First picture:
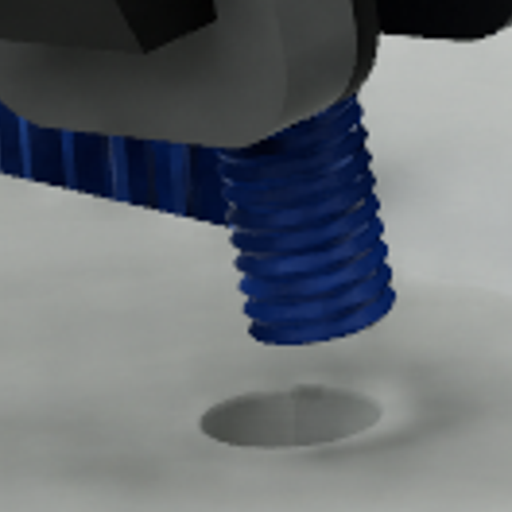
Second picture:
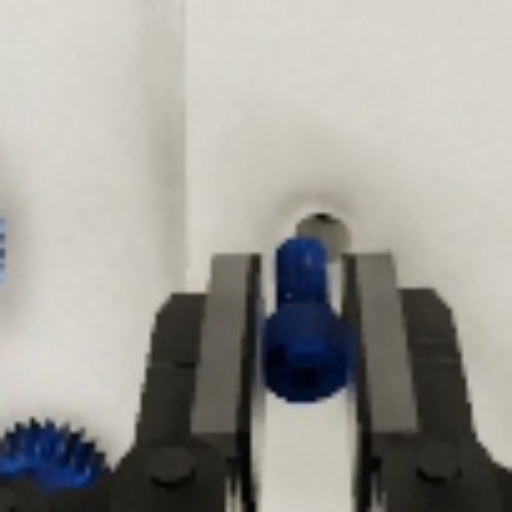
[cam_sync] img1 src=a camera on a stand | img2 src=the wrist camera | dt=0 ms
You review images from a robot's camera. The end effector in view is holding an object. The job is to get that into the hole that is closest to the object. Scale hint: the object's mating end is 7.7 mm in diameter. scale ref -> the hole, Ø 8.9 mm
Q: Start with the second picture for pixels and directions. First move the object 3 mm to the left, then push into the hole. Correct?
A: No. That move goes the wrong way. Swing the object's tail end 5° to the left and 3° nearer to the camera, pivoting on its leading end. Shift the object 3 mm to the right. Then guide it straight in.

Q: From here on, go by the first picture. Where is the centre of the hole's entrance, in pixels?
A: x=291, y=413

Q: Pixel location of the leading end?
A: x=322, y=316

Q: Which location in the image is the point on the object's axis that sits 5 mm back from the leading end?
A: x=305, y=224

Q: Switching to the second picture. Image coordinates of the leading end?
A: x=300, y=256

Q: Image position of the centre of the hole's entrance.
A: x=321, y=240

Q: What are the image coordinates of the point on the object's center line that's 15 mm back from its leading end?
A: x=303, y=317

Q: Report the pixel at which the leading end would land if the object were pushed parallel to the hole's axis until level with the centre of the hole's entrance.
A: x=301, y=241

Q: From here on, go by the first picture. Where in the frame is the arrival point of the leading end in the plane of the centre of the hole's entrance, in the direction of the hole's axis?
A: x=328, y=396
